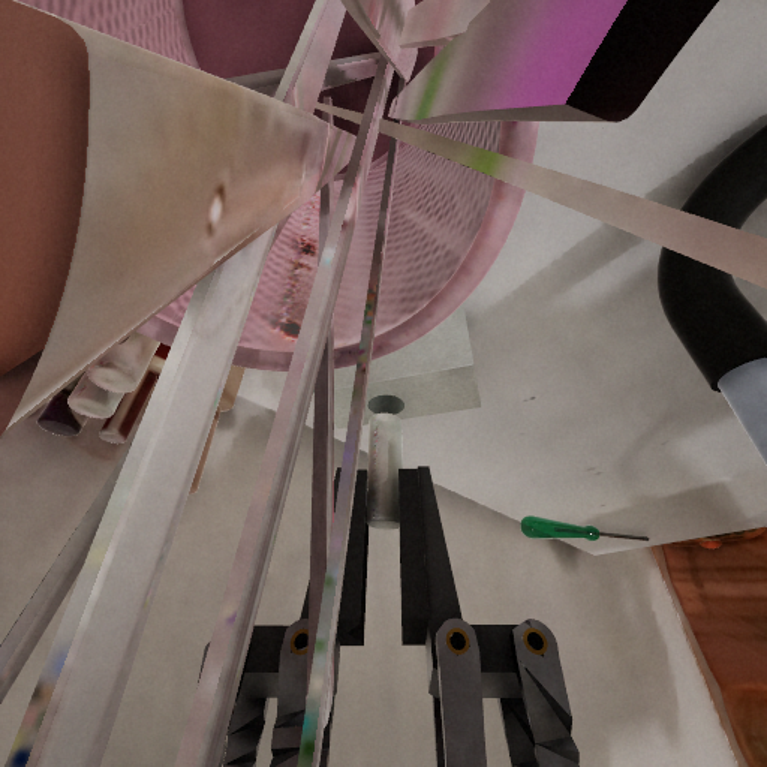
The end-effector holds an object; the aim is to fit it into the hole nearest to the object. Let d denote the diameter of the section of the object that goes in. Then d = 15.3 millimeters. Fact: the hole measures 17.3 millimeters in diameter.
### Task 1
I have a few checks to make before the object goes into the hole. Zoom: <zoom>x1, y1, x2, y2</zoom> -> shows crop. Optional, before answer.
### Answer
<zoom>280, 360, 460, 540</zoom>
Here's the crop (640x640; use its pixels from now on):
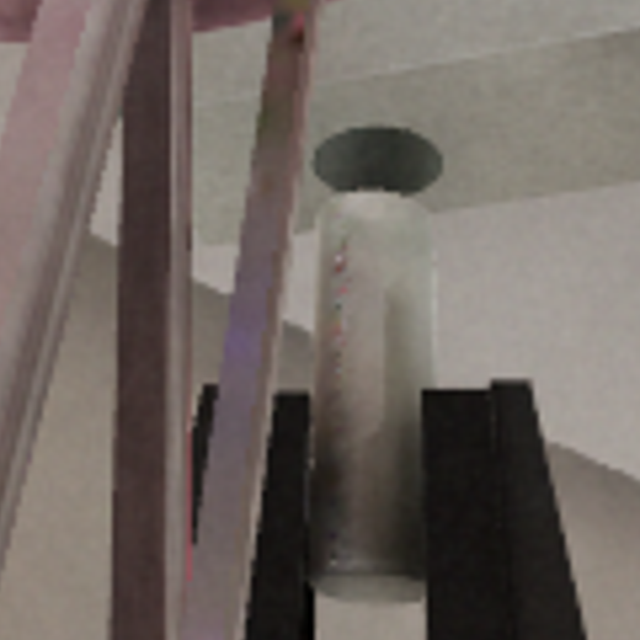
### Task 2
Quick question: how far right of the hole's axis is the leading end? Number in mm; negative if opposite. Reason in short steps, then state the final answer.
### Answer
Leading end at (375, 211), hole at (377, 164)
Gap along the axis ≈ 7.5 mm
Pushed straight in, it lands at (375, 163)
Its miss has a component of 1.9 px left
Scale that way ≈ 7.56 px/mm
Offset = 1.9 / 7.56 = 0.3 mm
Answer: -0.3
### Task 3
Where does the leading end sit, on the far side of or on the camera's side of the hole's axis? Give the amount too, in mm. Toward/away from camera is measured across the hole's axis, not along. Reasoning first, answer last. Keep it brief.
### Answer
Leading end at (375, 211), hole at (377, 164)
Gap along the axis ≈ 7.5 mm
Pushed straight in, it lands at (375, 163)
Its miss has a component of 0.8 px towards the camera
Scale that way ≈ 4.3 px/mm
Offset = 0.8 / 4.3 = 0.2 mm
Answer: Camera's side, 0.2 mm
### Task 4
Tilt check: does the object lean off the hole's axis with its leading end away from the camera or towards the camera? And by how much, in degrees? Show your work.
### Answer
If it were straight, the object would be seen about 57° from end-on
It's seen about 60° from end-on
Its tail end leans 60 - 57 = 3° away from the camera, so its leading end points towards the camera
Answer: Towards, 3°
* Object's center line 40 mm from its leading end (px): (368, 522)
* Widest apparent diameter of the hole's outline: 131 px
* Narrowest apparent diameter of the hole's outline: 73 px
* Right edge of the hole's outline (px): (443, 164)
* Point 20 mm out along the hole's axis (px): (376, 298)
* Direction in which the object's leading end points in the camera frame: [0.02, -0.81, 0.58]
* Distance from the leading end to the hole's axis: 0.3 mm
